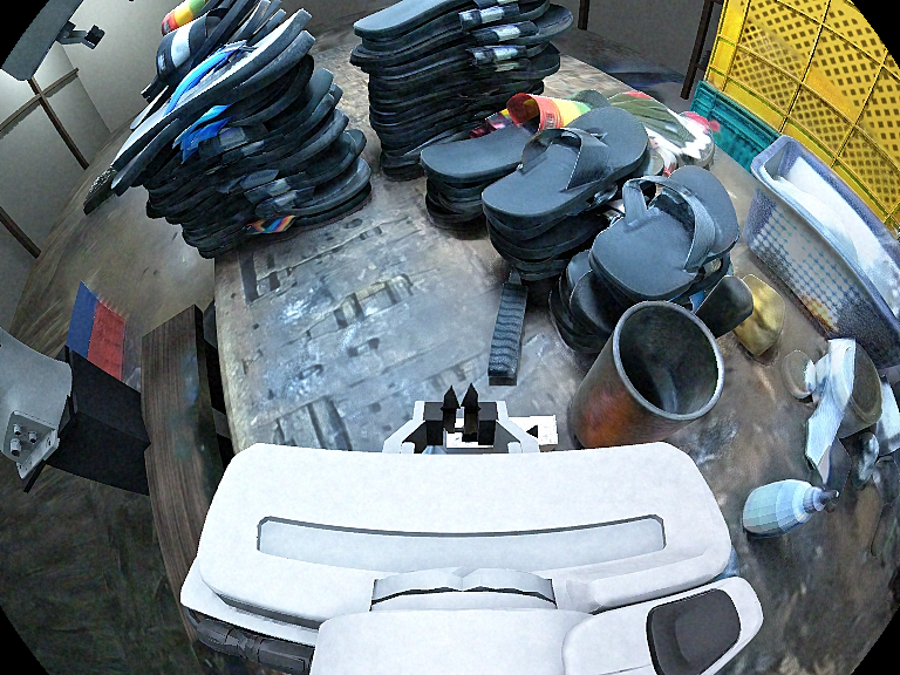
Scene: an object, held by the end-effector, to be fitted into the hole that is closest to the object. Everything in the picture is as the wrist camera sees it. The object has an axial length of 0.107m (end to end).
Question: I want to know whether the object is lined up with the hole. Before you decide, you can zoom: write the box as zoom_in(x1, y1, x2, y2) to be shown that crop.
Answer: zoom_in(390, 380, 520, 510)
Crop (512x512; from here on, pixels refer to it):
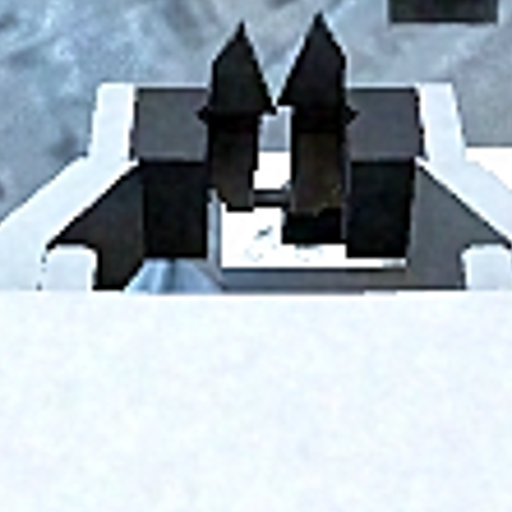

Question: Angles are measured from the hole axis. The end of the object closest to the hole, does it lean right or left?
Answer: It leans left.

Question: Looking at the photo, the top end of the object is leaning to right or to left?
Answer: right

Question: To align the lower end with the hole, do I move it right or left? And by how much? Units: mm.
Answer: Right, 13.6 mm

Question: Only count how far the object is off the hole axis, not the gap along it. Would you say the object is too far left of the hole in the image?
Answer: Yes

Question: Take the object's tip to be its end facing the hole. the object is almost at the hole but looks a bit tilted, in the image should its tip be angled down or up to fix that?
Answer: its tip should be angled down.

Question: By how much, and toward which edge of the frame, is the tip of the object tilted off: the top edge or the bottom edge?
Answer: 3° toward the top edge
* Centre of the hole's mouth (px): [347, 212]
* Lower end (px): [272, 202]
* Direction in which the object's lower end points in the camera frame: [0.02, 0.43, 0.90]
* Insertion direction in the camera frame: [0.07, 0.48, 0.87]
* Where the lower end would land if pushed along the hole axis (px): [273, 212]
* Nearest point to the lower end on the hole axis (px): [348, 202]
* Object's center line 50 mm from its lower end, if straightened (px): [256, 119]
